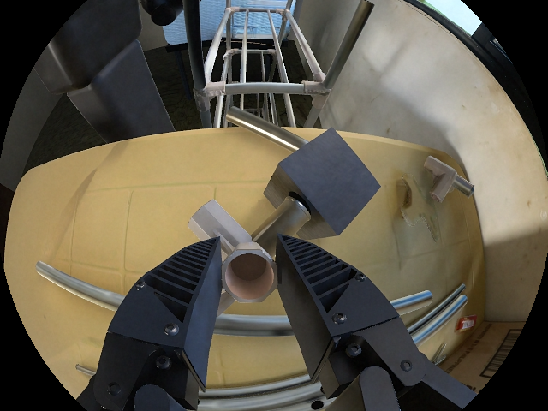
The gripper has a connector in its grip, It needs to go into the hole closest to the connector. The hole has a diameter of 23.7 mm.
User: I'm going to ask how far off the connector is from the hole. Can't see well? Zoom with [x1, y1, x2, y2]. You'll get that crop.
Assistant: [210, 150, 380, 320]
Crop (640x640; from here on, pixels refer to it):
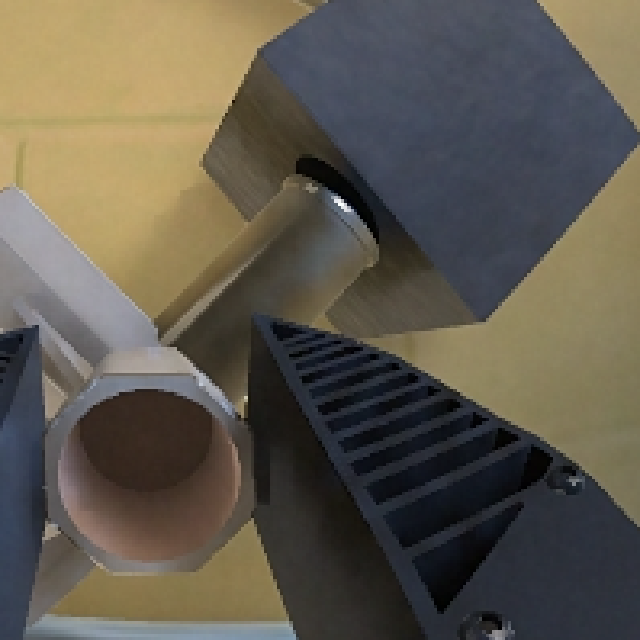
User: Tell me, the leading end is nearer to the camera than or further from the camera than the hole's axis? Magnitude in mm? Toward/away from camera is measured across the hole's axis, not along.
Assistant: 8.4 mm nearer
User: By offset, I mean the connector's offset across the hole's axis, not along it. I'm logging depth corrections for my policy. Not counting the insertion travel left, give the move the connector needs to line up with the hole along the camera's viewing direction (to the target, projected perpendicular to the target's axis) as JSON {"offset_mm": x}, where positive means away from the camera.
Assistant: {"offset_mm": 8.4}
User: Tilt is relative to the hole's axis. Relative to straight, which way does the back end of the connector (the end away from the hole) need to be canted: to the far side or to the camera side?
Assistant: Camera side
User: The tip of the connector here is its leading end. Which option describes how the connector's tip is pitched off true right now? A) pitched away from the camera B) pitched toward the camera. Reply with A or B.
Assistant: B
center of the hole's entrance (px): (336, 204)
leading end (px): (343, 207)
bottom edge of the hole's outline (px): (374, 249)
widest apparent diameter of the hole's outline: 119 px
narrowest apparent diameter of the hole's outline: 46 px
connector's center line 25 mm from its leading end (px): (251, 304)
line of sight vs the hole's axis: 67°
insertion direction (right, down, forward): [0.75, -0.60, 0.29]
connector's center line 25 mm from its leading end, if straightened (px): (244, 292)
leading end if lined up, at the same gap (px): (326, 212)
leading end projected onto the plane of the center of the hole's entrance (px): (353, 198)
